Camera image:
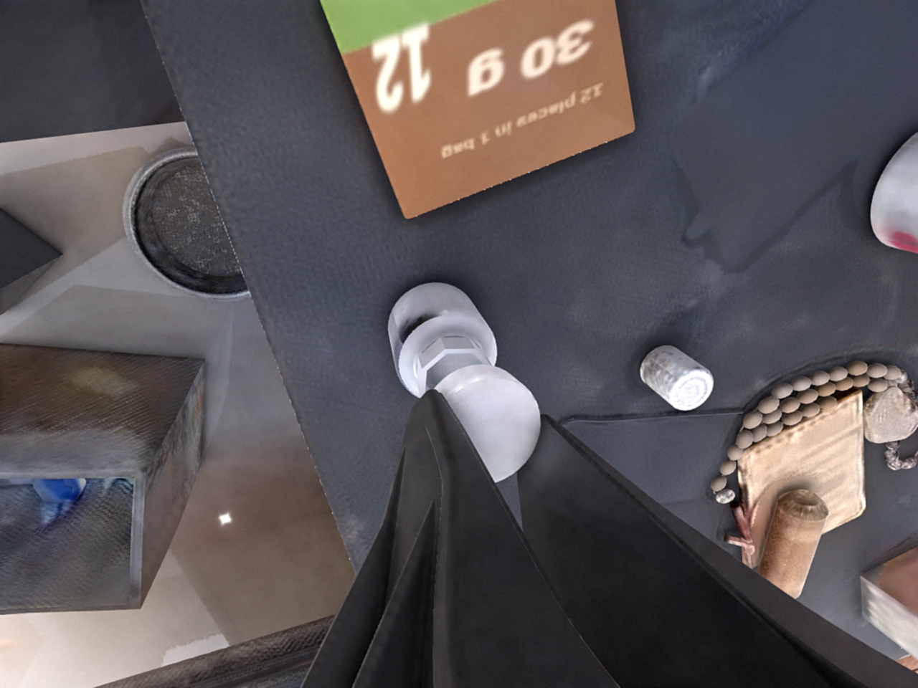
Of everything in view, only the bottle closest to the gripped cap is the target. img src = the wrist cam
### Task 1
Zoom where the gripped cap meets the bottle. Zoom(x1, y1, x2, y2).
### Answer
zoom(370, 290, 570, 490)
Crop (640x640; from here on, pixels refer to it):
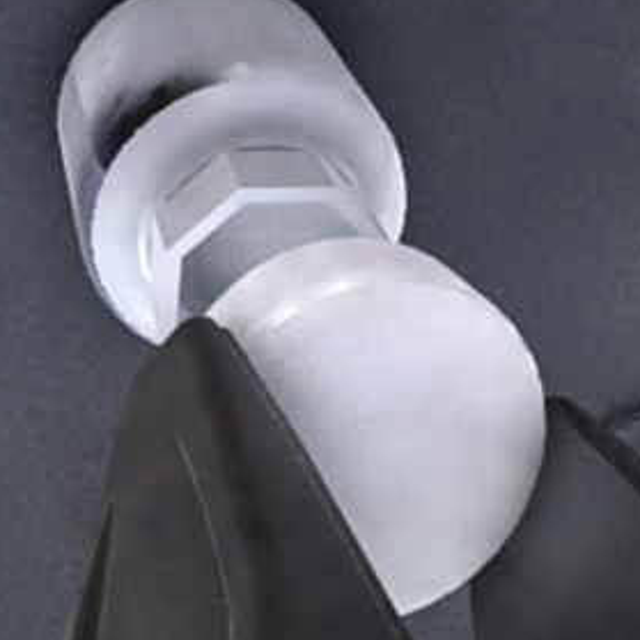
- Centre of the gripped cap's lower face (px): (331, 399)
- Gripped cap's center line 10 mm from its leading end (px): (375, 453)
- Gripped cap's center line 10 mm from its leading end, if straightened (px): (365, 477)
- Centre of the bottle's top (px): (278, 292)
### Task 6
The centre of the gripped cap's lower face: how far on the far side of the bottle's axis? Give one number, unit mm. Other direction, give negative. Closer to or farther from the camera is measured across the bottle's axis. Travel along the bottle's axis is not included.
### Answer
-0.8
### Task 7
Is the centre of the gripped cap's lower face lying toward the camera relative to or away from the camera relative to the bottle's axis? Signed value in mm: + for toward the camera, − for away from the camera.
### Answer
0.8
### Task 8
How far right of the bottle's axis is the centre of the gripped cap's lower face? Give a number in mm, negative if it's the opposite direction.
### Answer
0.5
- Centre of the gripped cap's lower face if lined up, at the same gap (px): (328, 410)
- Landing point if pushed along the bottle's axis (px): (280, 282)
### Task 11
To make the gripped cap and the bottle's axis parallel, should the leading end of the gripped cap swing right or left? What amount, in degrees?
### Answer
Right, 7.5°
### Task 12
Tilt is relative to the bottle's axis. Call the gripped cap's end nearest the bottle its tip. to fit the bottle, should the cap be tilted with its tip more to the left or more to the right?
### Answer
right
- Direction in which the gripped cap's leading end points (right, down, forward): [-0.28, -0.25, 0.93]
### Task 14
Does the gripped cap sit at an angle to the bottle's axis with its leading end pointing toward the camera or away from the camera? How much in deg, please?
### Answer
Away, 8.6°
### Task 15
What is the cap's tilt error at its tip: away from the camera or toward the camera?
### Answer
The tip is off by 8.6° away from the camera.
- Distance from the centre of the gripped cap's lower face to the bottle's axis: 1.0 mm
